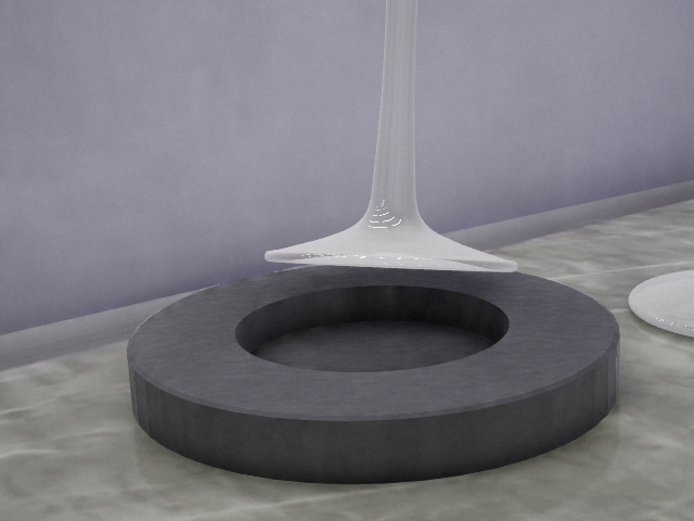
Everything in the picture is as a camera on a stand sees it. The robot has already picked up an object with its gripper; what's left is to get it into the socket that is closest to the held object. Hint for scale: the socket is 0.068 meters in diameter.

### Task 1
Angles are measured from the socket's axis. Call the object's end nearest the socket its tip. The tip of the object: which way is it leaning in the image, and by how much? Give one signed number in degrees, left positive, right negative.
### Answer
4.9°
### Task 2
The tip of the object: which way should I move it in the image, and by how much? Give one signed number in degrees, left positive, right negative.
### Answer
-4.9°
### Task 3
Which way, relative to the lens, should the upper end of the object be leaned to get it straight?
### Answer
Toward the lens
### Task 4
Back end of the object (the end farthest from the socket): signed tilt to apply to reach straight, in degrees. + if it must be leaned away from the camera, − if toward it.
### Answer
-14.9°
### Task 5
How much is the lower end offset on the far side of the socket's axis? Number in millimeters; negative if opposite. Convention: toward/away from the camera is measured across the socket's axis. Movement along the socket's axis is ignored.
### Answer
+21.3
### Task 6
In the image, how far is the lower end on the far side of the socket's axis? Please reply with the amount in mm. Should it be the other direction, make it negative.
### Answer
+21.3
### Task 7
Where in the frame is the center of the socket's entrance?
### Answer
(371, 324)
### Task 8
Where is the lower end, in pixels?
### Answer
(390, 267)
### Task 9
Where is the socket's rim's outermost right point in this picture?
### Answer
(508, 319)
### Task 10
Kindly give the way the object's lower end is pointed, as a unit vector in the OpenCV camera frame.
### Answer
[-0.05, 1.00, 0.01]
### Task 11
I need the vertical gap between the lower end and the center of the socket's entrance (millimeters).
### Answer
8.7 mm
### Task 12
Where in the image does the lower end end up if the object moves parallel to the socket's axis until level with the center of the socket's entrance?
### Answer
(391, 298)
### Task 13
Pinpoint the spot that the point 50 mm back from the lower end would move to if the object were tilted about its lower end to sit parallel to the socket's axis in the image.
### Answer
(383, 76)
